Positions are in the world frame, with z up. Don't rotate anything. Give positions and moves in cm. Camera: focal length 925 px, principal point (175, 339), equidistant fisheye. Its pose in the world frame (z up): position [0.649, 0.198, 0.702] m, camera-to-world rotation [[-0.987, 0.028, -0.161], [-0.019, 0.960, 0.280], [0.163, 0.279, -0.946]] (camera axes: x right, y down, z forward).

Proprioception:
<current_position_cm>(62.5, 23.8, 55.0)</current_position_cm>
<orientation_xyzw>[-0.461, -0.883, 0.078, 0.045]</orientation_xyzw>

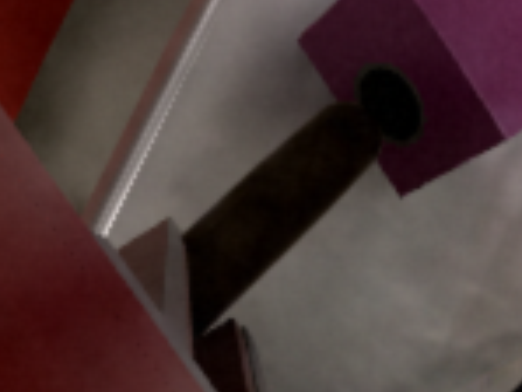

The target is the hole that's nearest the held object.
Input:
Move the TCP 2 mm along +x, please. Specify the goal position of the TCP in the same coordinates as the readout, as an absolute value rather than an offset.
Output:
(62.7, 23.8, 55.0)

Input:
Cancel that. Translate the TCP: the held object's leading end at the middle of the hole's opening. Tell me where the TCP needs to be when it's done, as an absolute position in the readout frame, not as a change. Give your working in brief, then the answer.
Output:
Now at (62.5, 23.8, 55.0)
Move by (-0.8, -0.5, -0.2)
x: 62.5 - 0.8 = 61.7
y: 23.8 - 0.5 = 23.3
z: 55.0 - 0.2 = 54.8
=> (61.7, 23.3, 54.8)
